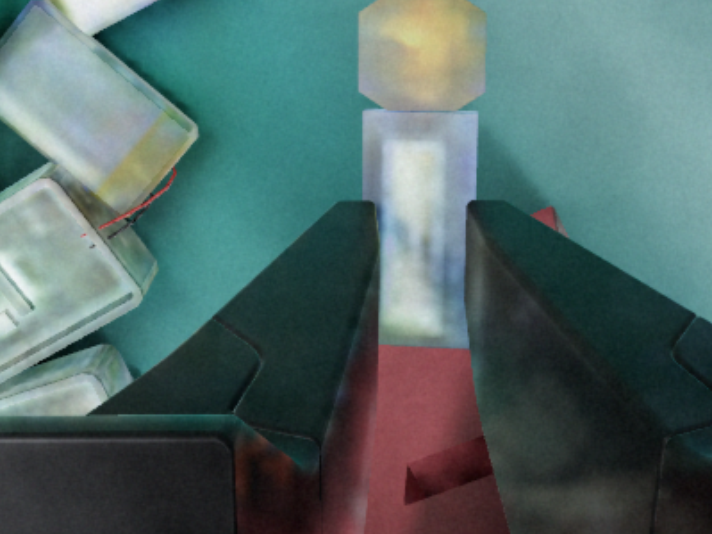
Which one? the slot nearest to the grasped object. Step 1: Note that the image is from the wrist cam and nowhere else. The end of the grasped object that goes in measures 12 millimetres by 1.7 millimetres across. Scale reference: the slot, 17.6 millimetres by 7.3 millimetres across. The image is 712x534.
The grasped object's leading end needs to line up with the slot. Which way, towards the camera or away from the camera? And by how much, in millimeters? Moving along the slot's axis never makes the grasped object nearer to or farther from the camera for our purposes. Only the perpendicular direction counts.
towards, 0.1 mm

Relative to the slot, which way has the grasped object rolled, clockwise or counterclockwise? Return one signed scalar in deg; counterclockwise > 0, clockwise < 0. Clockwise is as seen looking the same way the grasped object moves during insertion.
2

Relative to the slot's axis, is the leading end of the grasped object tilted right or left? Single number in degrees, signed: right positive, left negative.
-27

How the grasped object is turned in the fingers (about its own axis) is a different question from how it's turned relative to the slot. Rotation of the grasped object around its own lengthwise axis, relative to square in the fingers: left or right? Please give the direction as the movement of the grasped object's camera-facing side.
left
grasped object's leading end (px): (417, 344)
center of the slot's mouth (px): (476, 458)
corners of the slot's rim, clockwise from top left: (407, 463), (547, 411), (552, 452), (403, 506)
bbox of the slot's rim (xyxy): [403, 411, 552, 506]
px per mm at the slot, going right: 9.1
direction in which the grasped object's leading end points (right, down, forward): [0.00, 0.99, 0.14]
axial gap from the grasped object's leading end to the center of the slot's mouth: 15.2 mm
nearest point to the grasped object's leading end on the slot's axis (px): (415, 345)
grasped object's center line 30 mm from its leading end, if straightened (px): (287, 103)
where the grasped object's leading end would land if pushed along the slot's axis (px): (478, 457)
